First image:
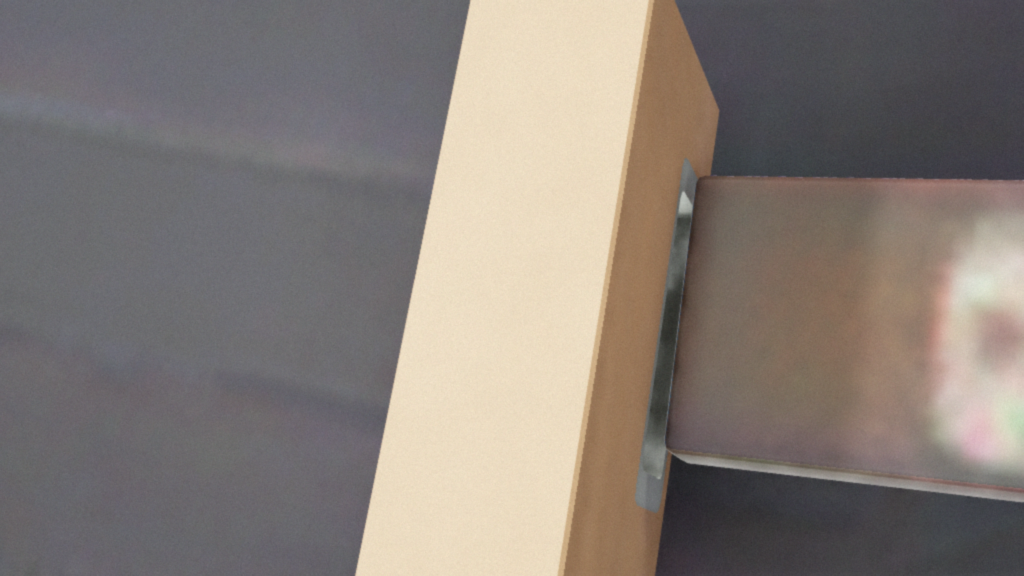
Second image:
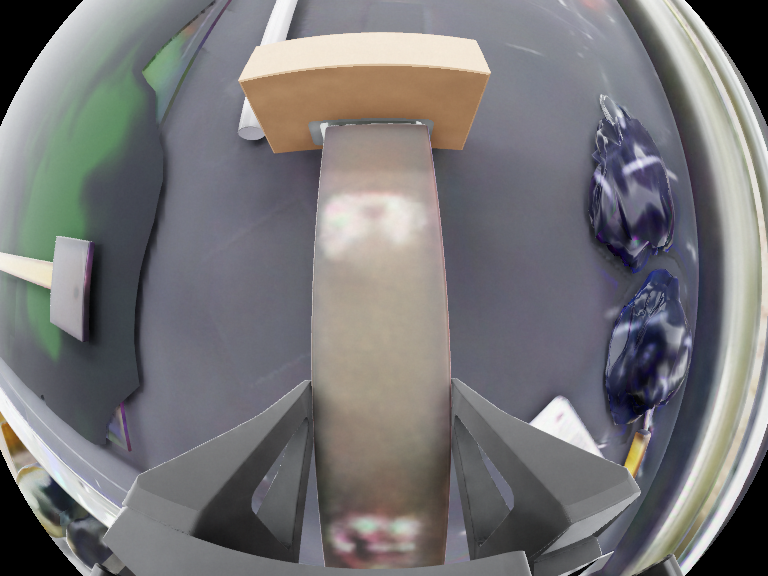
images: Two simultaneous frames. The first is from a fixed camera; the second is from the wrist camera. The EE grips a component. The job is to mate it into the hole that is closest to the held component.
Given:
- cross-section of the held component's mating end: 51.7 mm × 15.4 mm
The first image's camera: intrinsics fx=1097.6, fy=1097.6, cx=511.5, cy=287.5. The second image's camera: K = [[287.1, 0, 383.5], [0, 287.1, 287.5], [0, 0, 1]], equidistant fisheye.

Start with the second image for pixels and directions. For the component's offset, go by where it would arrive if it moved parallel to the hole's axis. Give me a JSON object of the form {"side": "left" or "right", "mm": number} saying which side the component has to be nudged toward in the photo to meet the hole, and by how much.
{"side": "left", "mm": 3.0}

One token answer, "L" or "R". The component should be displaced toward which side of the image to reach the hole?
L

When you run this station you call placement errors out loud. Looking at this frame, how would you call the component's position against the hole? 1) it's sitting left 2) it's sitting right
2

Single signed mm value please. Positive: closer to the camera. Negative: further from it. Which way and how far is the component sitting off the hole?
2.0

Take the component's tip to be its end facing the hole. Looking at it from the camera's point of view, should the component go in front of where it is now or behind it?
behind

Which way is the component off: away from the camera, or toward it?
toward
